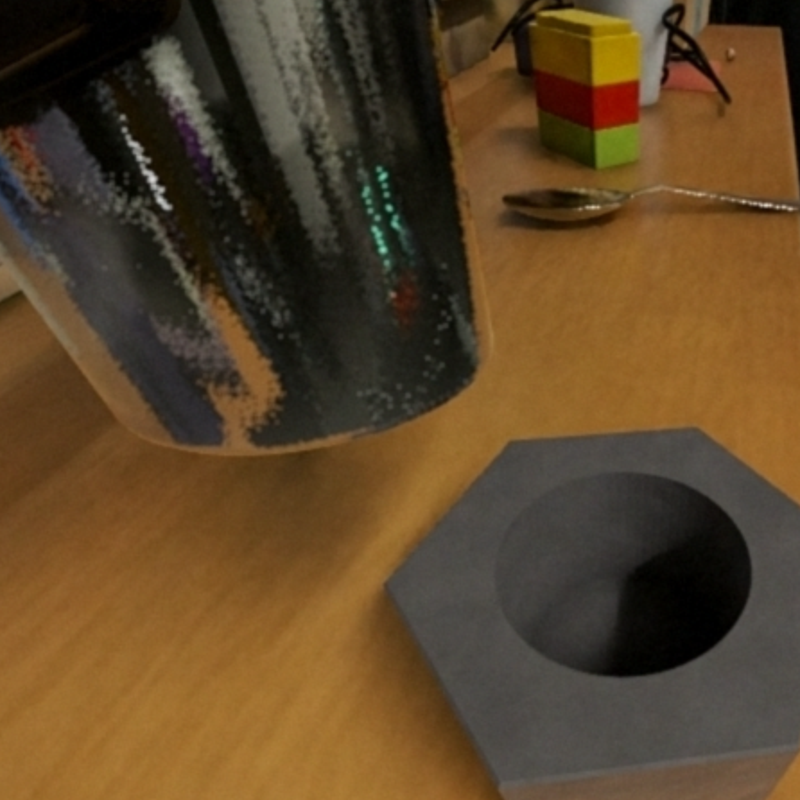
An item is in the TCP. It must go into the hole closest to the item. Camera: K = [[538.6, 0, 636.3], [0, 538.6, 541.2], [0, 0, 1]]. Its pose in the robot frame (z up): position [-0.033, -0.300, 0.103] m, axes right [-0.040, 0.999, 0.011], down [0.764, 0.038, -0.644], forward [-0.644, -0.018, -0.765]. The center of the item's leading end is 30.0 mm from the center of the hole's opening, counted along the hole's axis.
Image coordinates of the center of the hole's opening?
(623, 559)
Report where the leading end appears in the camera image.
(325, 365)
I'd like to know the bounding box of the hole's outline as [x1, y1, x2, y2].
[493, 472, 752, 676]
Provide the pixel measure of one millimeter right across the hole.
6.5
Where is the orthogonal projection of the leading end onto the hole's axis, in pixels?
(621, 388)
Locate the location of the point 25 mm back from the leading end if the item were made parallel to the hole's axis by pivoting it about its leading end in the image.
(185, 76)
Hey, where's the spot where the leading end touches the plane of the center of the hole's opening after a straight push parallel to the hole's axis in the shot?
(408, 538)
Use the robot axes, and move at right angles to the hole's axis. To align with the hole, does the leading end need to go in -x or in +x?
+x
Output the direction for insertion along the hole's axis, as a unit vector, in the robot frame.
[0.00, 0.00, -1.00]
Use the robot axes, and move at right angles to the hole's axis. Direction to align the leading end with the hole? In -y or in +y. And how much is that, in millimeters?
+y, 33.6 mm
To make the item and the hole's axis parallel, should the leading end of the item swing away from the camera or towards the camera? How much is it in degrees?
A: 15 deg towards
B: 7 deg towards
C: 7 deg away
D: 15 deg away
C
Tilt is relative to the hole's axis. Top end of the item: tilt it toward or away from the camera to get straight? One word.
toward
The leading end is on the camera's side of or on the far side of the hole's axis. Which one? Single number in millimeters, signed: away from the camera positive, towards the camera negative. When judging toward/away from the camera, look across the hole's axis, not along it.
14.5
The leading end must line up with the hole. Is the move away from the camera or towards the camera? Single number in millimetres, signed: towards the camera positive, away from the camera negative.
14.5
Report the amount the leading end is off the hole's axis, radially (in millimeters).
33.7 mm
